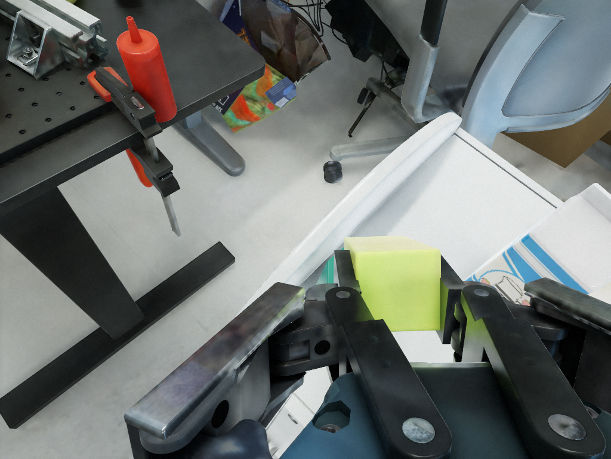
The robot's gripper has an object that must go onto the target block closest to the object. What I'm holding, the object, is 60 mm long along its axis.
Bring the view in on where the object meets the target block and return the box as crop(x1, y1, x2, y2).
crop(220, 50, 480, 310)
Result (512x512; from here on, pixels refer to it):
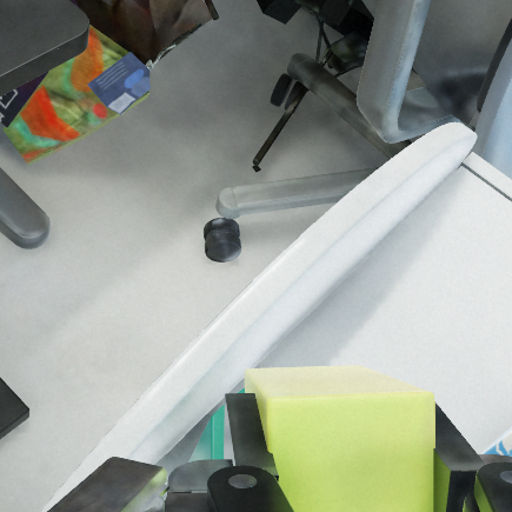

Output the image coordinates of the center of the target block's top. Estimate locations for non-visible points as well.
[280, 446]

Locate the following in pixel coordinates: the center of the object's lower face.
[304, 423]

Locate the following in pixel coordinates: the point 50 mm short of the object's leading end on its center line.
[342, 463]

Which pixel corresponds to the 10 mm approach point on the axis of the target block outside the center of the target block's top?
[291, 432]

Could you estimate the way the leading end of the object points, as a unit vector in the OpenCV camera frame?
[0.03, -0.07, 1.00]

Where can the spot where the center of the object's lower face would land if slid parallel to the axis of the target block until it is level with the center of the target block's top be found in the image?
[286, 446]

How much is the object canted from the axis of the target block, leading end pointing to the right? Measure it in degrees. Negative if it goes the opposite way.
9

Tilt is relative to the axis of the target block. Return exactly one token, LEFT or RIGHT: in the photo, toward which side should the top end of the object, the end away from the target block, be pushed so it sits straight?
RIGHT

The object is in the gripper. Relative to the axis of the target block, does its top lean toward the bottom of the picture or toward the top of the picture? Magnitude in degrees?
Down, 32°

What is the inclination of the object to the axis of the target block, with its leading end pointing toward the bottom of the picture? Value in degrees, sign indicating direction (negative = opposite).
-32
